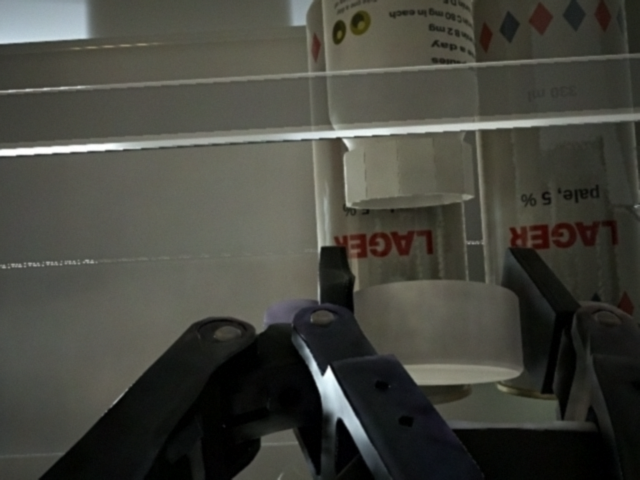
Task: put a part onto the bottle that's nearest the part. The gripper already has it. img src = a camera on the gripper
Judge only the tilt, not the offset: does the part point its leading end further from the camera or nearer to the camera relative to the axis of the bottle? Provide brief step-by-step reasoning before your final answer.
If it were straight, the part would be seen about 94° from end-on
It's seen about 77° from end-on
Its tail end leans 94 - 77 = 17° nearer to the camera, so its leading end points further from the camera
Final answer: Further
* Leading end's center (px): [427, 302]
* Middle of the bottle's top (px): [408, 202]
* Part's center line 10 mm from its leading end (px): [429, 341]
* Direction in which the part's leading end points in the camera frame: [0.01, -0.95, 0.32]
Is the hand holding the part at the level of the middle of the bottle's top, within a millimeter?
No
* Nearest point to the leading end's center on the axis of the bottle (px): [414, 297]
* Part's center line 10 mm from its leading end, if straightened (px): [430, 341]
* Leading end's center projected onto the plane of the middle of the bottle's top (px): [421, 192]
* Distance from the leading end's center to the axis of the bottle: 26.2 mm
